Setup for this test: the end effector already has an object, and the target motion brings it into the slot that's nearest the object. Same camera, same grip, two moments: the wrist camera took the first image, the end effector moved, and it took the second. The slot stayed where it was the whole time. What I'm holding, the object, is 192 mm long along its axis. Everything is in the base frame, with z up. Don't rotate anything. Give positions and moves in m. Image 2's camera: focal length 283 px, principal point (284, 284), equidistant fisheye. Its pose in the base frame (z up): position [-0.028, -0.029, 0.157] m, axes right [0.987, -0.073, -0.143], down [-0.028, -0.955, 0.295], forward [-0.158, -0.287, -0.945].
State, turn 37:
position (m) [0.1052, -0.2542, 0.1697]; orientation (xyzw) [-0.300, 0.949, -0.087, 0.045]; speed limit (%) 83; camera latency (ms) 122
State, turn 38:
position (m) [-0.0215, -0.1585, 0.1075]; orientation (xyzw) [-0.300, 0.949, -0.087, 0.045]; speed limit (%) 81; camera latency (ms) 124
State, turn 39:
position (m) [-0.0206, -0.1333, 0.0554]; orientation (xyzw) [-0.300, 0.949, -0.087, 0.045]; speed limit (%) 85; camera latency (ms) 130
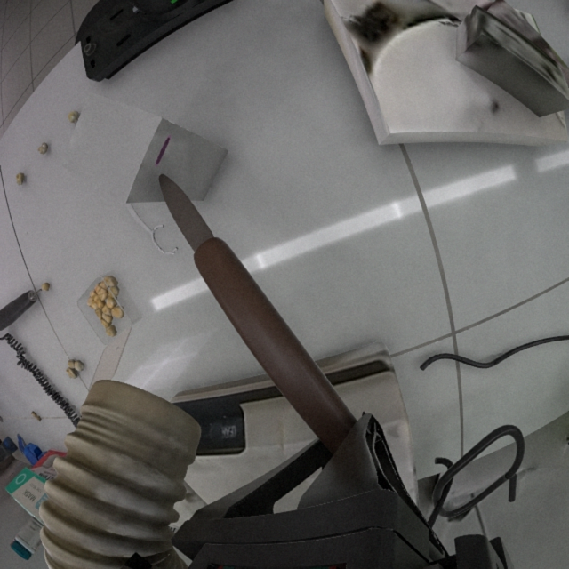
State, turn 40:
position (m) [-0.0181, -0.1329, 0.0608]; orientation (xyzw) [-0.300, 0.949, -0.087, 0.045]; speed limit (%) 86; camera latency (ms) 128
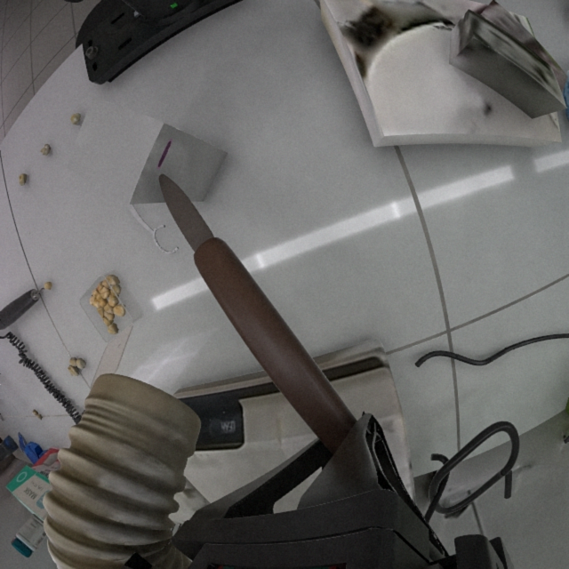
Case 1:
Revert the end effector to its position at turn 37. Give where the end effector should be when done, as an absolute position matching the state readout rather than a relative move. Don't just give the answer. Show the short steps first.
Now at [-0.0181, -0.1329, 0.0608]
Move by [0.1233, -0.1213, 0.1089]
x: -0.0181 + 0.1233 = 0.1052
y: -0.1329 - 0.1213 = -0.2542
z: 0.0608 + 0.1089 = 0.1697
=> [0.1052, -0.2542, 0.1697]
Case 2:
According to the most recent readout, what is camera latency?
128 ms
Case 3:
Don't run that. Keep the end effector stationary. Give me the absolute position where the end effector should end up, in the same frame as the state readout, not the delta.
[-0.0181, -0.1329, 0.0608]
